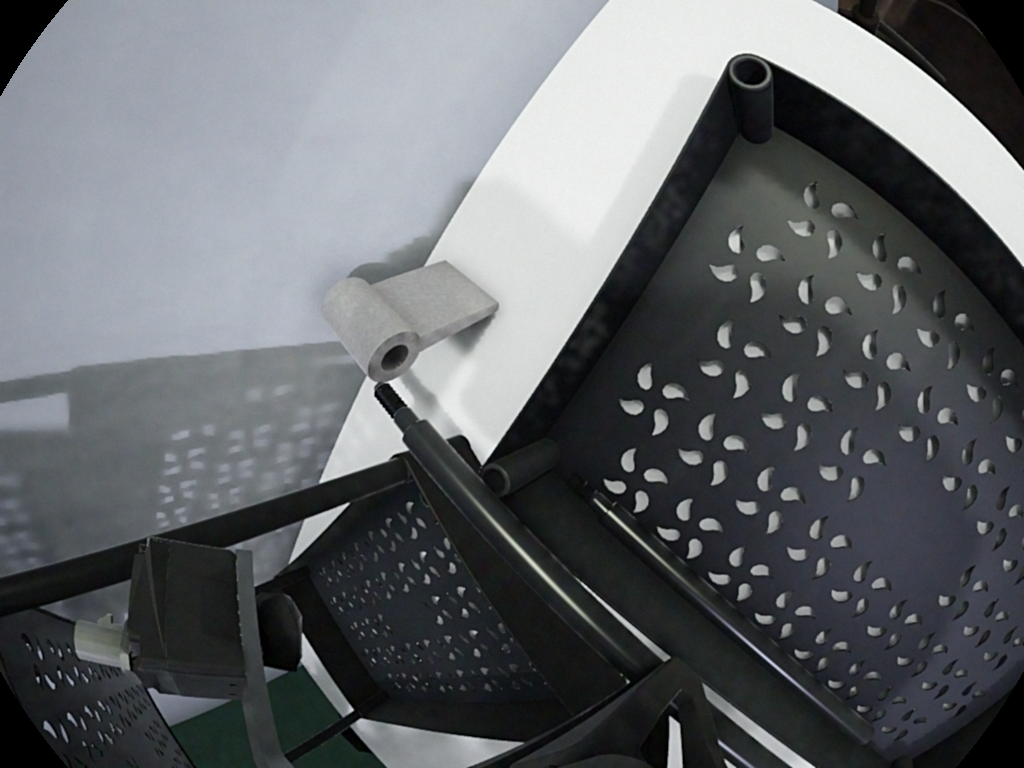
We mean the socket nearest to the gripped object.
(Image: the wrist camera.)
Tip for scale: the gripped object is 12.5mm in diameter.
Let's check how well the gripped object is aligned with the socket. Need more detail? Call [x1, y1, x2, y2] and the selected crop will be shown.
[290, 320, 460, 490]
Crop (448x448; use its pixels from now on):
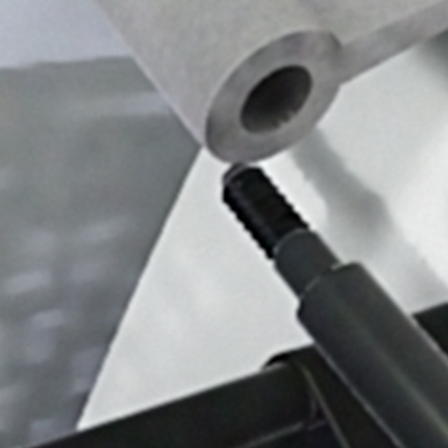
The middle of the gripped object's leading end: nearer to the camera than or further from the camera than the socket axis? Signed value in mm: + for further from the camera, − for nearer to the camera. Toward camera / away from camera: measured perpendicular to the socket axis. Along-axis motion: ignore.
-10.8
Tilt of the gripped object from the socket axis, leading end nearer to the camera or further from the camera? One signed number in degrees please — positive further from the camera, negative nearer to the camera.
0
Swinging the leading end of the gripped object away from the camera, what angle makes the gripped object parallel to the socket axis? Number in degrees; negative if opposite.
0
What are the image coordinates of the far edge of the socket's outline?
(291, 119)
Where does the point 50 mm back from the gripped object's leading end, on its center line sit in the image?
(442, 423)
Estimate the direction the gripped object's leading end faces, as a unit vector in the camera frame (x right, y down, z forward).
[-0.67, -0.65, 0.36]
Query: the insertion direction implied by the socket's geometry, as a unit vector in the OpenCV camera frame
[-0.68, -0.64, 0.36]
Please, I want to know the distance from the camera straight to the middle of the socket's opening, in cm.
17.8 cm
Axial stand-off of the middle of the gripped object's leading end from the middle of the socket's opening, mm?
12.9 mm
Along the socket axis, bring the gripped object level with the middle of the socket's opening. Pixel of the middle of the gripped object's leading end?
(191, 121)
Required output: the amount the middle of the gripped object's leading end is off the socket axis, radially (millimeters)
16.7 mm
